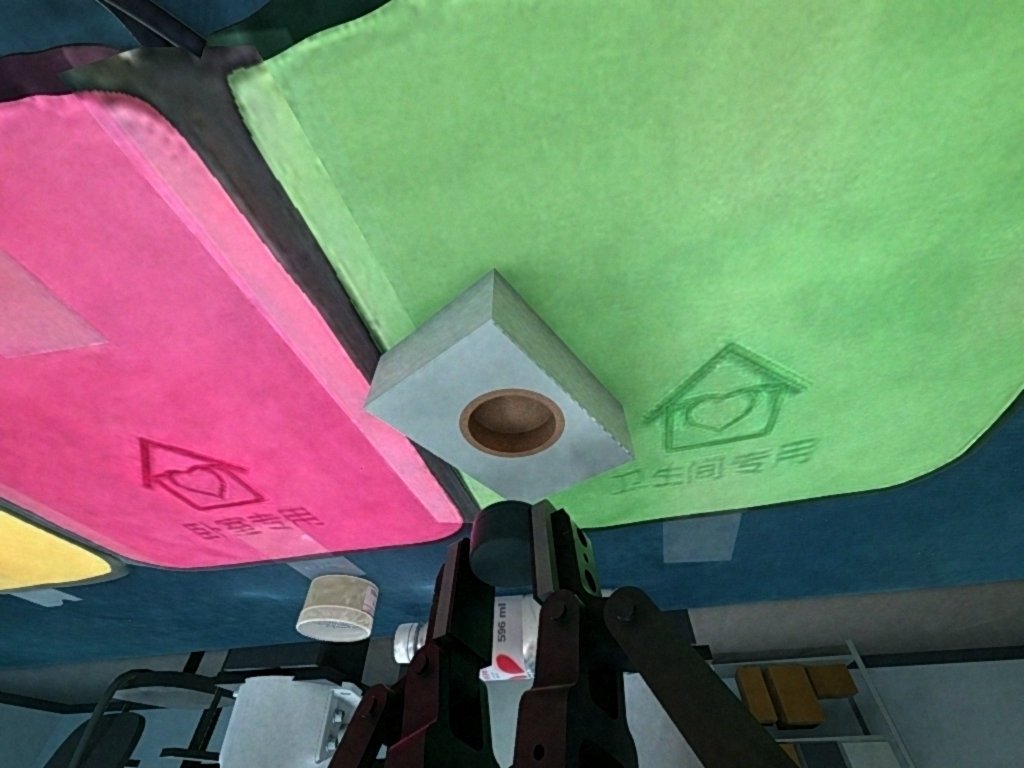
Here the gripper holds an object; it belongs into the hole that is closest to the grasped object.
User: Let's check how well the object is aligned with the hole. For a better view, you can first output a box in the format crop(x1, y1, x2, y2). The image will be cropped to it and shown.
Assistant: crop(360, 340, 620, 600)
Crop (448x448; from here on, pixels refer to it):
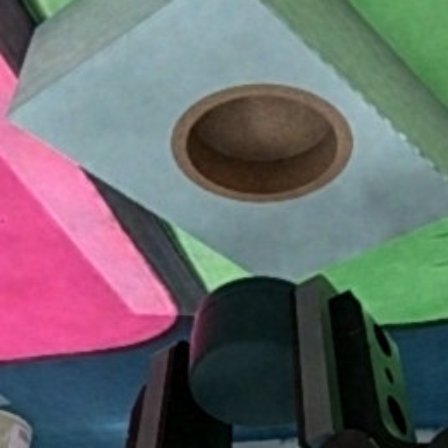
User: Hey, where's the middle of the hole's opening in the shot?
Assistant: [261, 148]
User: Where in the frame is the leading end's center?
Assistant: [260, 320]
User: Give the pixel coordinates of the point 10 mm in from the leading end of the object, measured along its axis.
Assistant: [259, 358]
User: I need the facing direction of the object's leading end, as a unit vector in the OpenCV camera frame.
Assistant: [0.01, -0.51, 0.86]
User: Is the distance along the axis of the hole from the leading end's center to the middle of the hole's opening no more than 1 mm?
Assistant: No
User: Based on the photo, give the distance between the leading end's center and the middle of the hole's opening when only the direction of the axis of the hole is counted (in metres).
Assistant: 0.0303 m
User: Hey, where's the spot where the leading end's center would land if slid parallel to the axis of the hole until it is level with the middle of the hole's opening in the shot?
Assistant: [260, 208]
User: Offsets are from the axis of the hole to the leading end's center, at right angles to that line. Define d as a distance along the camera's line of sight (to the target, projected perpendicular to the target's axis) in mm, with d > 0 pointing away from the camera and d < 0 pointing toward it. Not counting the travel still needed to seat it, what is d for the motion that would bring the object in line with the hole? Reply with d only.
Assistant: -23.6
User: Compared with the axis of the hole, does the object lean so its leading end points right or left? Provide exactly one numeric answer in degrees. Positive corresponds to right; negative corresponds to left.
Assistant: 1
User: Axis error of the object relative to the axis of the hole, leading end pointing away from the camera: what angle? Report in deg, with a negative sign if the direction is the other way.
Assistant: 14
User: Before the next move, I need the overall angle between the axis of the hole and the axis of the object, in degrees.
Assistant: 14°
